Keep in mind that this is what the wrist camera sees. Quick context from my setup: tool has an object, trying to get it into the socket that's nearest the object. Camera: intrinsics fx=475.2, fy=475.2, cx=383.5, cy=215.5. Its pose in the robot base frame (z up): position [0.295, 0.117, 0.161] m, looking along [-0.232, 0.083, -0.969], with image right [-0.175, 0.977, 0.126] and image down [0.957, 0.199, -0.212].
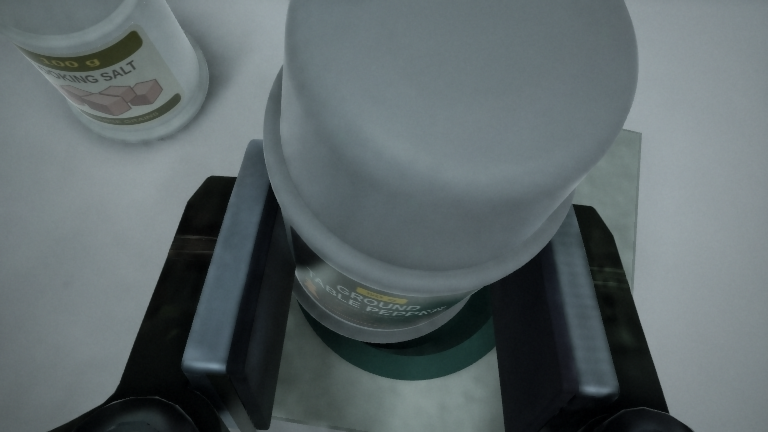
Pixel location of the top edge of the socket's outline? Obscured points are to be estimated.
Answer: x=411, y=154

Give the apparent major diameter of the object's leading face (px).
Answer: 205 px

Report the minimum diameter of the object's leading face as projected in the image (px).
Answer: 198 px

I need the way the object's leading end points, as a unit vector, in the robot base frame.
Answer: [0.08, 0.03, -1.00]

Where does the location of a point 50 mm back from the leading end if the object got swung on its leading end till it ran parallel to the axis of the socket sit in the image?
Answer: x=435, y=164

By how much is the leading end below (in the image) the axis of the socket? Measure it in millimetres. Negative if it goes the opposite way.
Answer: -1.5

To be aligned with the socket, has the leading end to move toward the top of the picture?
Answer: no

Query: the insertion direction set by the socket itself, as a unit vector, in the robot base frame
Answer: [0.00, 0.00, -1.00]

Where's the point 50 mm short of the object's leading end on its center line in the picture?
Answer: x=426, y=128

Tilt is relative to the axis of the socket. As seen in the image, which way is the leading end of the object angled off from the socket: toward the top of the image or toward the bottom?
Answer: bottom

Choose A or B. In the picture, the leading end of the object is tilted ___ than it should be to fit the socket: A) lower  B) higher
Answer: A

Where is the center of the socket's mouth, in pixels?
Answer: x=413, y=250

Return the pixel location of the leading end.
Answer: x=382, y=237

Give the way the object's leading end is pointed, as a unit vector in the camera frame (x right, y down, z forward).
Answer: [-0.11, 0.30, 0.95]

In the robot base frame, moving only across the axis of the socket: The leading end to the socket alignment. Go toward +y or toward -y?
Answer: +y

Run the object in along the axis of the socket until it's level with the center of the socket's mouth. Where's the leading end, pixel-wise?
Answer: x=377, y=243

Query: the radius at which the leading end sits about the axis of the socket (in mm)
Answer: 8.7 mm
